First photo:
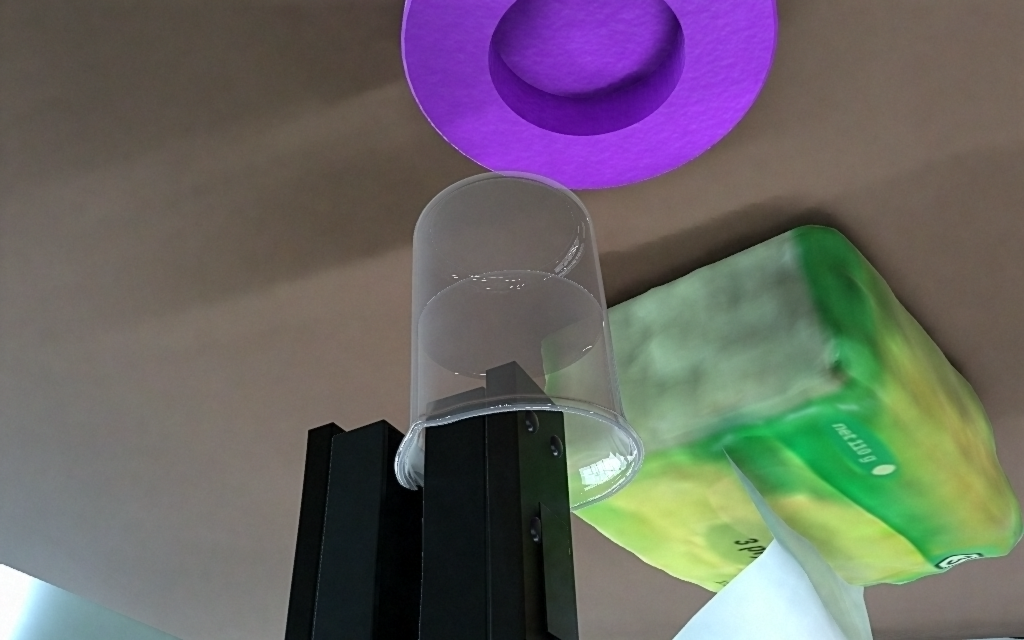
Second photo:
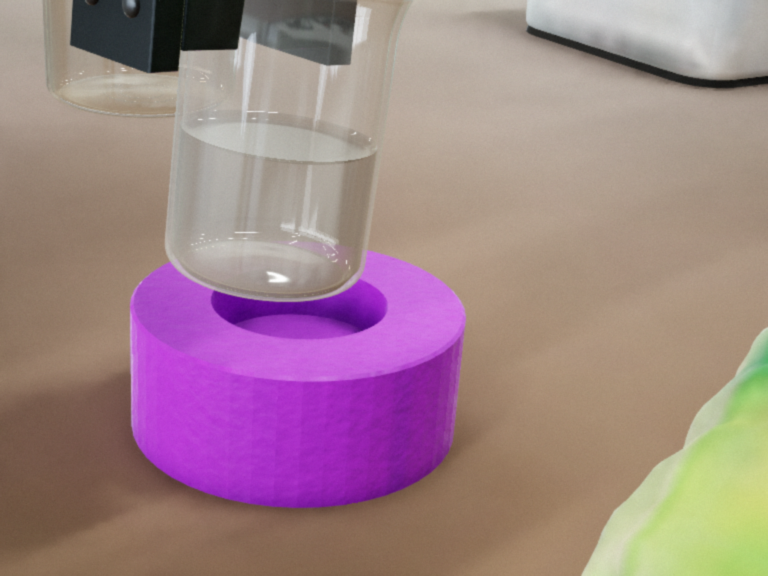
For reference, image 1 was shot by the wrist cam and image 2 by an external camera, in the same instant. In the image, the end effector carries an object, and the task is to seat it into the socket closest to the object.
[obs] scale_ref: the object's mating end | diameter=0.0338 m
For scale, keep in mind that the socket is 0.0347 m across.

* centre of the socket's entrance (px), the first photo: (586, 62)
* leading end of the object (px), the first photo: (503, 228)
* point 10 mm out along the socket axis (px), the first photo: (587, 100)
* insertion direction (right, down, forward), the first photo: [0.03, -0.82, 0.57]
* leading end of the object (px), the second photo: (263, 271)
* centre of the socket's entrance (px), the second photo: (300, 300)
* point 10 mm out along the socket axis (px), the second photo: (302, 253)
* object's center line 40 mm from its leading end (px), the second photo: (291, 35)
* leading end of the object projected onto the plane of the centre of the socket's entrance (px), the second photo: (260, 363)
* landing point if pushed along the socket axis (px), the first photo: (506, 162)

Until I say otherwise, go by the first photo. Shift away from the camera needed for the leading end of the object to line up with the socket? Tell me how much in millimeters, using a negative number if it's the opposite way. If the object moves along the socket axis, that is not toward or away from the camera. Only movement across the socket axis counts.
-24.5

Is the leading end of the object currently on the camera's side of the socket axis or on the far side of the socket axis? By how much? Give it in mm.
far side, 24.5 mm

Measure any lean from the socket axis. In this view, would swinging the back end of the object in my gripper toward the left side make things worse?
No

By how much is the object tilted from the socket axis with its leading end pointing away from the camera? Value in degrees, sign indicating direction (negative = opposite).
2

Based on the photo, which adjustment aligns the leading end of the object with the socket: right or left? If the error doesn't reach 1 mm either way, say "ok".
right

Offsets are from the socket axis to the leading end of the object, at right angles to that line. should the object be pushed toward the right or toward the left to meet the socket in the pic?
toward the right
